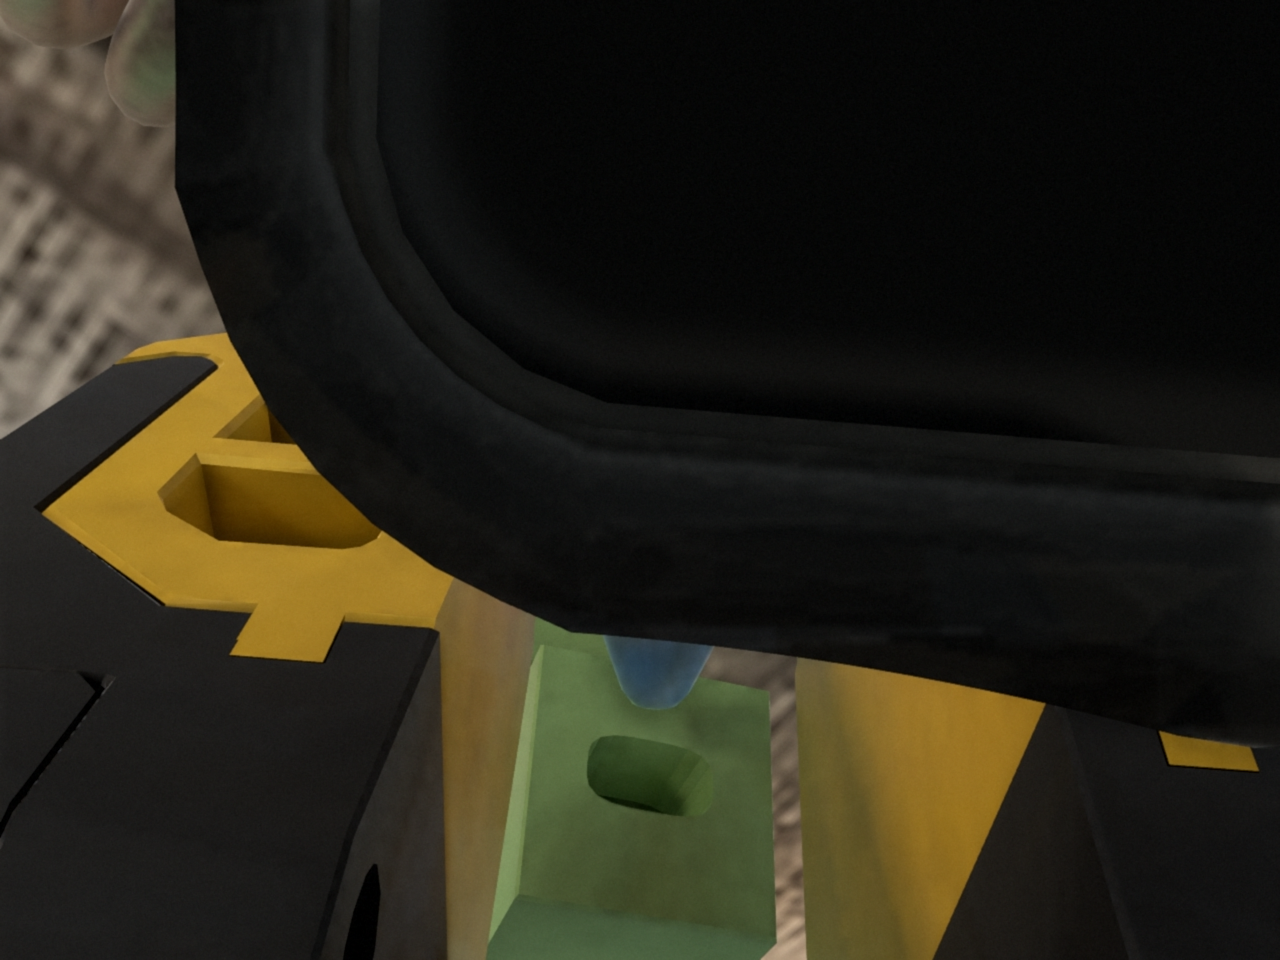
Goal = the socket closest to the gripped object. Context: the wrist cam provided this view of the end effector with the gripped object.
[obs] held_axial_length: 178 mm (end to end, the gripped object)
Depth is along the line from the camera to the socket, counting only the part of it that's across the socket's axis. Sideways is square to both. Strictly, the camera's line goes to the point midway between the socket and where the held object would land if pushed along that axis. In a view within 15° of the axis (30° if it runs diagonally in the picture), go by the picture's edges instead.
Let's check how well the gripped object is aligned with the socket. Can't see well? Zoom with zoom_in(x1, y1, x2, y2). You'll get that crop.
zoom_in(470, 530, 780, 840)
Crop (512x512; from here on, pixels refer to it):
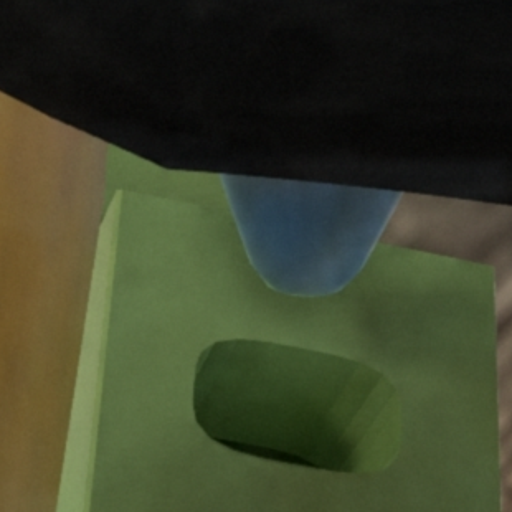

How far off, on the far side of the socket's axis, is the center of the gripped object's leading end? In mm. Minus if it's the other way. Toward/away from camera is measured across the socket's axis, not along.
5.1

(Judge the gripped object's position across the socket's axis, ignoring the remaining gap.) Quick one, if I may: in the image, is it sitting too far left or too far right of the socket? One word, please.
left

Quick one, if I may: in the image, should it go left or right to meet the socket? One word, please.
right

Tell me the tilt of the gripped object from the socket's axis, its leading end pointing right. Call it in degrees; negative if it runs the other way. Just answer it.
15

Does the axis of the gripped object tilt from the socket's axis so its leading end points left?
No

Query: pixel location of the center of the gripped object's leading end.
[303, 280]

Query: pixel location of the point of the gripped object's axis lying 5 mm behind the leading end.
[307, 234]

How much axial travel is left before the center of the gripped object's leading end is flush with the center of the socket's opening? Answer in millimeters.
4.5 mm

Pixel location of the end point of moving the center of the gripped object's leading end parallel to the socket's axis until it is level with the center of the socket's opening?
[282, 315]

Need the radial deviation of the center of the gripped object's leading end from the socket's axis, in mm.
6.4 mm
